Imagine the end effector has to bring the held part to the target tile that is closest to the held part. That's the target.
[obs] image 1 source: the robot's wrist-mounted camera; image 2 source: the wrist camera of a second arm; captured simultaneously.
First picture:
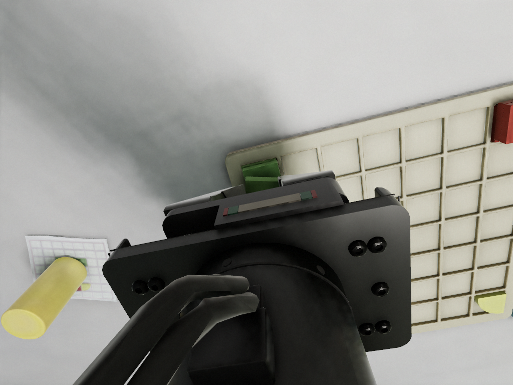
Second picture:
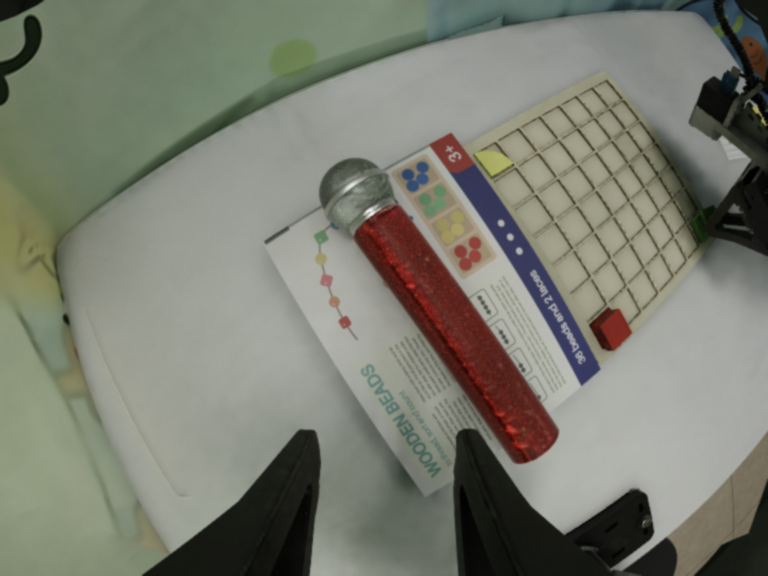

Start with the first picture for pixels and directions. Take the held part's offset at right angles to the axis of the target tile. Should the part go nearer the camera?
Yes

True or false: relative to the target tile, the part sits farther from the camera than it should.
True

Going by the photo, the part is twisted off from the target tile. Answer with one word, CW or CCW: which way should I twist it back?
CCW

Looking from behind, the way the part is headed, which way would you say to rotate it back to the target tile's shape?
Counterclockwise.

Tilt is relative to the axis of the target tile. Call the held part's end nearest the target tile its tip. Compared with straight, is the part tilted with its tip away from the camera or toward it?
It's tilted with its tip toward the camera.

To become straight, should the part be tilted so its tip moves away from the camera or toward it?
It should be tilted so its tip moves away from the camera.

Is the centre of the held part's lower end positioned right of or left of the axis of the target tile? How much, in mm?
0.6 mm left
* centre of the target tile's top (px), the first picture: [264, 182]
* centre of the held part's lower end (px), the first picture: [263, 192]
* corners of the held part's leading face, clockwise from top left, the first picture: [245, 176], [283, 177], [280, 208], [245, 207]
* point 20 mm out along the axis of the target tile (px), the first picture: [264, 195]
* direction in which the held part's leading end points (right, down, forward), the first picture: [-0.01, -0.54, 0.84]
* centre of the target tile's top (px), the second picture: [704, 225]
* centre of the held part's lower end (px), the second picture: [710, 220]
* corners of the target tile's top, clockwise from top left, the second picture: [703, 209], [714, 230], [705, 242], [694, 221]
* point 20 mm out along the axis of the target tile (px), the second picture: [717, 220]
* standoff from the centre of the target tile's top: 9.7 mm
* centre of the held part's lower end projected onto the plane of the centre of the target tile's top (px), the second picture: [703, 222]
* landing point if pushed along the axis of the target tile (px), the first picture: [263, 187]
